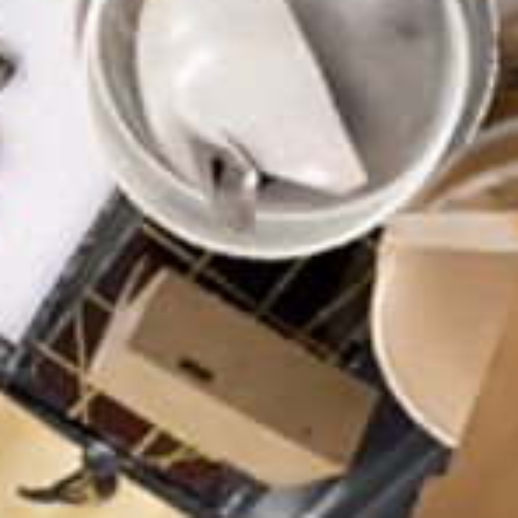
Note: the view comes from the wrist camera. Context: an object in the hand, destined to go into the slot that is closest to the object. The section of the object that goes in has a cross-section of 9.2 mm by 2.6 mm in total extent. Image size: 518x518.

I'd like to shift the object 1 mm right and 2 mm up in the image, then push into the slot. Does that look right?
Not yet. That move goes the wrong way. Swing the object's rear end 2° right and 19° up in the image, pivoting on its leading end. Shift the object 1 mm right and 2 mm down in the image. Then guide it straight in.
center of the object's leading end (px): (394, 228)
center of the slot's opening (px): (196, 370)
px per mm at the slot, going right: 3.7

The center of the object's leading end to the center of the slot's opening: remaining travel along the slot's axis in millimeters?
Hard to tell from this far: probably 100 to 131 mm. A closer look would settle it.
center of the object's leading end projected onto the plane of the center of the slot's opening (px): (191, 363)
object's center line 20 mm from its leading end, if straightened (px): (451, 190)
